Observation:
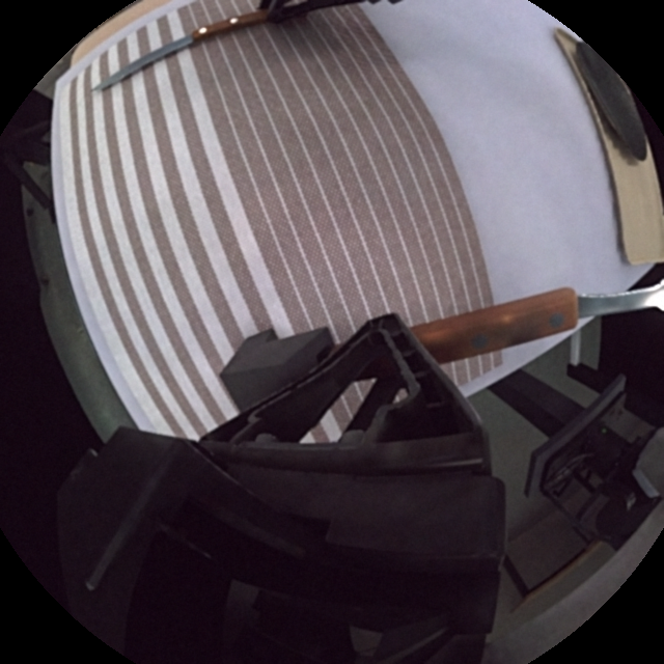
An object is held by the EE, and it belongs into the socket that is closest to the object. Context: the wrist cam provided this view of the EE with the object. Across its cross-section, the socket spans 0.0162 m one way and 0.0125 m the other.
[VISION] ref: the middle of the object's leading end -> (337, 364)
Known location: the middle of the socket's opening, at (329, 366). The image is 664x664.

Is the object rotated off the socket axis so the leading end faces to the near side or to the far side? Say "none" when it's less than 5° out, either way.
none
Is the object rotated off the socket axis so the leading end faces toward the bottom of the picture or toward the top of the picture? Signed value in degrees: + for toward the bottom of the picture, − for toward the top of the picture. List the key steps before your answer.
Leading end at (337, 364)
50 mm back along its center line: (455, 340)
If it were straight, that would be at (455, 342)
The difference has a component of 2.5 px toward the top of the picture
At about 2.88 px/mm, that's 2.5 / 2.88 = 0.9 mm
Its back end leans asin(0.9 / 50) = 1° that way, so its leading end points toward the bottom of the picture
Answer: 1
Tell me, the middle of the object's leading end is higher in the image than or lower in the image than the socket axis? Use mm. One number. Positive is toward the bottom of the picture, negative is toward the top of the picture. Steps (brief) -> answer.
Leading end at (337, 364), socket at (329, 366)
Gap along the axis ≈ 2.6 mm
Pushed straight in, it lands at (332, 365)
Its miss has a component of 0.2 px toward the top of the picture
Scale that way ≈ 2.33 px/mm
Offset = 0.2 / 2.33 = 0.1 mm
Answer: -0.1
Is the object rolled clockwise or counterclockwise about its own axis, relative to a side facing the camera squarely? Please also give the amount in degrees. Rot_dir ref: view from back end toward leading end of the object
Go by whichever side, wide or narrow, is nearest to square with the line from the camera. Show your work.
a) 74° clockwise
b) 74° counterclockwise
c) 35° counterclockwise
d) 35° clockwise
Across its leading end, its midline runs from (329, 352) to (344, 376)
Square to the camera, that would run from (334, 348) to (340, 380)
So it's rolled about 35° counterclockwise
Answer: c
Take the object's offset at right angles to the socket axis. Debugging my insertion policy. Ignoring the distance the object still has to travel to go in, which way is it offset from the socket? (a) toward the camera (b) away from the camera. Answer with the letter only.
b
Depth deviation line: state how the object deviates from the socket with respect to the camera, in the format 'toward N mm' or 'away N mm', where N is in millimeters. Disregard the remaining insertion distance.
away 1.7 mm
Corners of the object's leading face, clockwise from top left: (333, 344), (348, 368), (340, 384), (324, 360)
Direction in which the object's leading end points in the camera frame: [-0.81, 0.22, 0.54]
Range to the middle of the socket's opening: 11.3 cm
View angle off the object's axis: 57°
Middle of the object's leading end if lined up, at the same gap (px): (334, 365)
